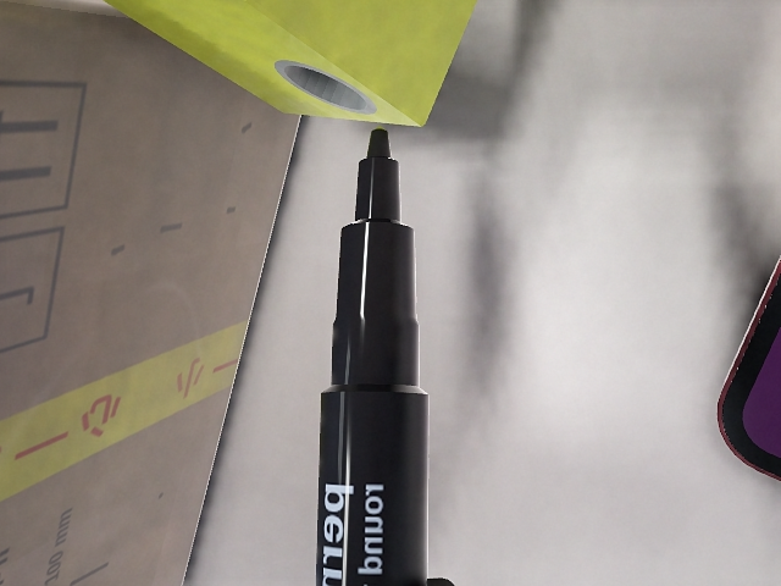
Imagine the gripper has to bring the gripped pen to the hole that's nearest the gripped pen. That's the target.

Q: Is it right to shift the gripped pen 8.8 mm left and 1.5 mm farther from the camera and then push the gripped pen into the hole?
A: No. Tilt the gripped pen's tail end 21 degrees left and 9 degrees farther from the camera, pivoting on its leading end. Then make that move, and guide it straight in.
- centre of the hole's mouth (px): (325, 88)
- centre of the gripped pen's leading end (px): (379, 125)
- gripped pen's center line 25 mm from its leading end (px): (376, 303)
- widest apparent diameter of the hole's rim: 91 px
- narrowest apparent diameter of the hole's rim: 23 px
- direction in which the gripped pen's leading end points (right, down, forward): [0.01, -0.99, 0.17]
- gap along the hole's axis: 2.0 mm
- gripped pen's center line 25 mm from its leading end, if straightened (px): (309, 291)
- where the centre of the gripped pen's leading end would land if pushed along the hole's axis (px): (385, 112)
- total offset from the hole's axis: 9.0 mm
